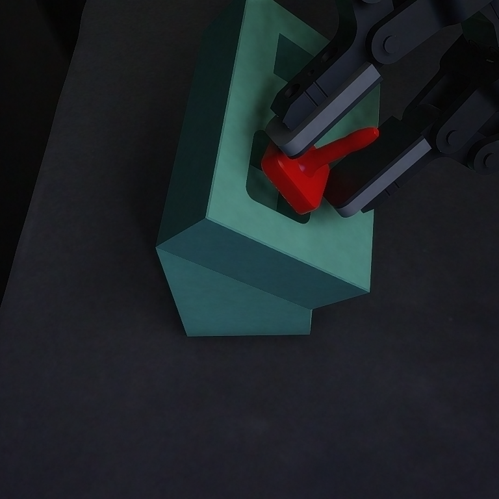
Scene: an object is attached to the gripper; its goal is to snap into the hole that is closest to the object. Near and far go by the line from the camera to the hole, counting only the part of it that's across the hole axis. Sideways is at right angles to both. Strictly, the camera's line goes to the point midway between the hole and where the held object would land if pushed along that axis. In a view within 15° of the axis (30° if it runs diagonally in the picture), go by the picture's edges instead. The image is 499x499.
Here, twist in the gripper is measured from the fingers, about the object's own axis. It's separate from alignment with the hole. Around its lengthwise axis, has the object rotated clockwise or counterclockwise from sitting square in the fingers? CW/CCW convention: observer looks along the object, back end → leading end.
clockwise
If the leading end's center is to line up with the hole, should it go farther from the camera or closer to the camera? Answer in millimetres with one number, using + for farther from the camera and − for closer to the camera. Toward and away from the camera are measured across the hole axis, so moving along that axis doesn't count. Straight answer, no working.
0.5
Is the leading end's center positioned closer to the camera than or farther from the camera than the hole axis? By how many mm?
closer, 0.5 mm
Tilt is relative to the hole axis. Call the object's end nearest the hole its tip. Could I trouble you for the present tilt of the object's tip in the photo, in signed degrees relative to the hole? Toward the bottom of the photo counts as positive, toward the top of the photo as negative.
-5°
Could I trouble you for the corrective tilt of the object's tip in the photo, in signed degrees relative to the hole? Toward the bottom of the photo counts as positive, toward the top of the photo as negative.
+5°
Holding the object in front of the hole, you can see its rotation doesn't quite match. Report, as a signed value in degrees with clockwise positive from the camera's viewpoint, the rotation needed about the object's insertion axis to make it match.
-19 degrees
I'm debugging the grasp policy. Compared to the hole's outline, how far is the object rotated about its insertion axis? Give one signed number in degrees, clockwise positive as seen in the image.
19°
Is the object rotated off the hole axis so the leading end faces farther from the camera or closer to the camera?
closer
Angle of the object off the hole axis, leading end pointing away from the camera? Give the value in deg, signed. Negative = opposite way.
-11
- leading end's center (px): [288, 171]
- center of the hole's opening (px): [282, 176]
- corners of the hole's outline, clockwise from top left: [255, 125], [315, 160], [309, 227], [244, 195]
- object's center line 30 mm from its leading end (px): [360, 139]
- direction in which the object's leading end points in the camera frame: [-0.74, 0.27, 0.61]
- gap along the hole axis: 4.4 mm
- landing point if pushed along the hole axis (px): [280, 176]
